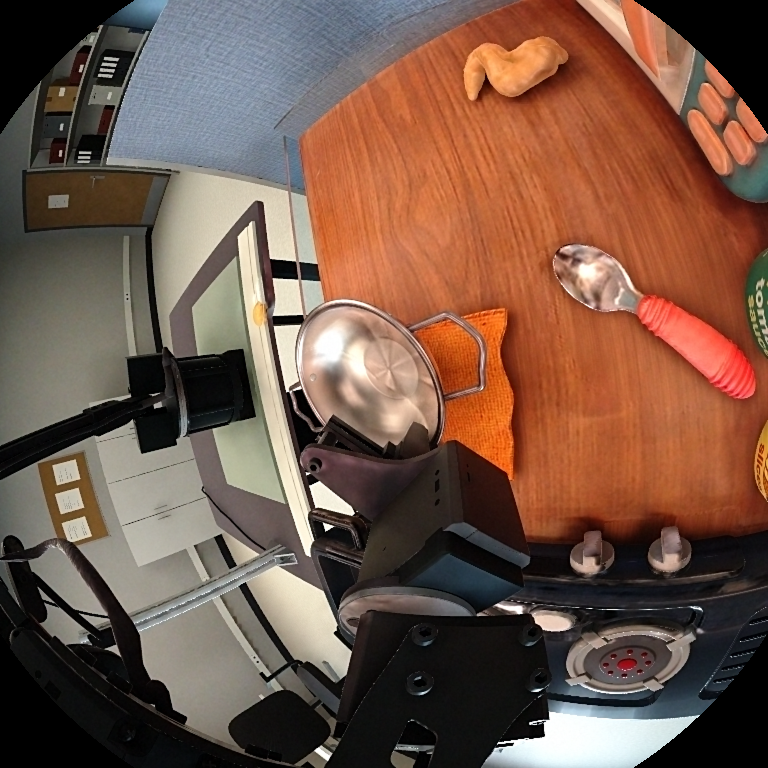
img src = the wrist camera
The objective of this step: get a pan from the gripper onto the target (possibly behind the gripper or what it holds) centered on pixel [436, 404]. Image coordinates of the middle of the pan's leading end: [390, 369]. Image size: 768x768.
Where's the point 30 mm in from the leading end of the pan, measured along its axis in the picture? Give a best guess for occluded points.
[359, 391]
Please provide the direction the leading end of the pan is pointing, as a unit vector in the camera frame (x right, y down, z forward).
[0.57, -0.43, 0.70]
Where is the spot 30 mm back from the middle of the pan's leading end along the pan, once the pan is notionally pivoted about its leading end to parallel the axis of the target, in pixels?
[355, 376]
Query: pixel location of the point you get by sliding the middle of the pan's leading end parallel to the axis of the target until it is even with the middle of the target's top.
[414, 364]
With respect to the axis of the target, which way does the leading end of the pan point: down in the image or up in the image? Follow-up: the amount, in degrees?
Up, 16°
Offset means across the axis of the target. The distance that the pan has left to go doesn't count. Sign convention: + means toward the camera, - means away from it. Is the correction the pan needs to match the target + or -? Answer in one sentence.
The correction is +.
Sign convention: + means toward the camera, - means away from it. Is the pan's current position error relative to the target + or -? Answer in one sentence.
The error is -.
